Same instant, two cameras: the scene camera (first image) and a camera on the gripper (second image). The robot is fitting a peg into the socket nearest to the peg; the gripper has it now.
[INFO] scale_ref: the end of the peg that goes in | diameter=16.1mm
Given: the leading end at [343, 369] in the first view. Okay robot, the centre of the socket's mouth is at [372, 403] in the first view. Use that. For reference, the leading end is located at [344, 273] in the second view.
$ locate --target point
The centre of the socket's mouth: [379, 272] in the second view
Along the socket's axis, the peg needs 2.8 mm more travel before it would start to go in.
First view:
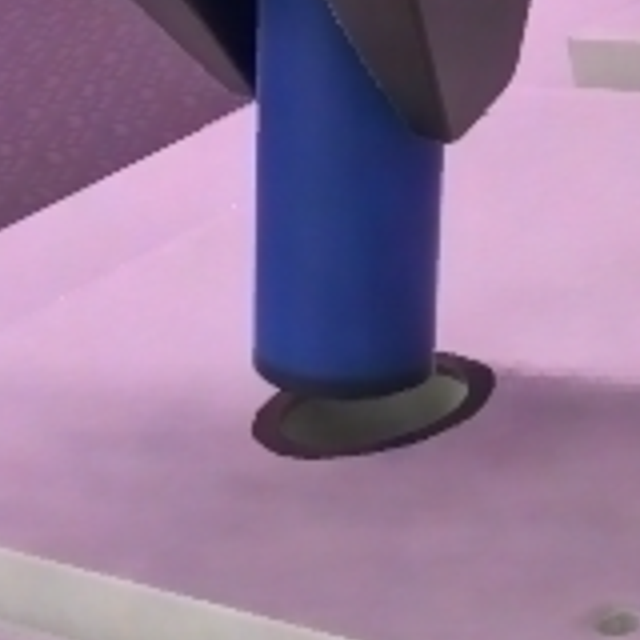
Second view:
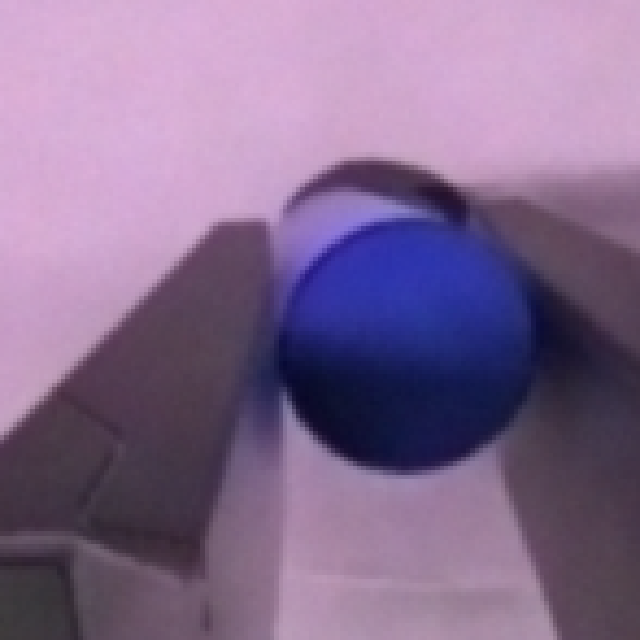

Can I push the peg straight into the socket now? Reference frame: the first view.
No. Tilt the peg's back end 13 deg left, pivoting on its leading end. Move the peg 2 mm right and 3 mm to the near side. Then guide it straight in.

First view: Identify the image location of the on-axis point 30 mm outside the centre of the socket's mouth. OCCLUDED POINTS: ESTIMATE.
[301, 82]

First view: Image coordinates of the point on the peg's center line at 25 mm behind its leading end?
[350, 97]

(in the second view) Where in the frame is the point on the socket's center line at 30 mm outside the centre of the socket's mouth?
[350, 367]

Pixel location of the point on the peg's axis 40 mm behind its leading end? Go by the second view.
[390, 328]

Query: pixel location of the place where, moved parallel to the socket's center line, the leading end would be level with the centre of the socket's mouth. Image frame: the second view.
[346, 266]

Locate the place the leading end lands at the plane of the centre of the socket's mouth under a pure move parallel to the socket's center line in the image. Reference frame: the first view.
[349, 397]

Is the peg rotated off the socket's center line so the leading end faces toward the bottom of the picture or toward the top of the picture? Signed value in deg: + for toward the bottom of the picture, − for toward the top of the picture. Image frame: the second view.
+9

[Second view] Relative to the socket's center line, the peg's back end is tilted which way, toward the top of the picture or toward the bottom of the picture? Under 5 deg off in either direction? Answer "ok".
up
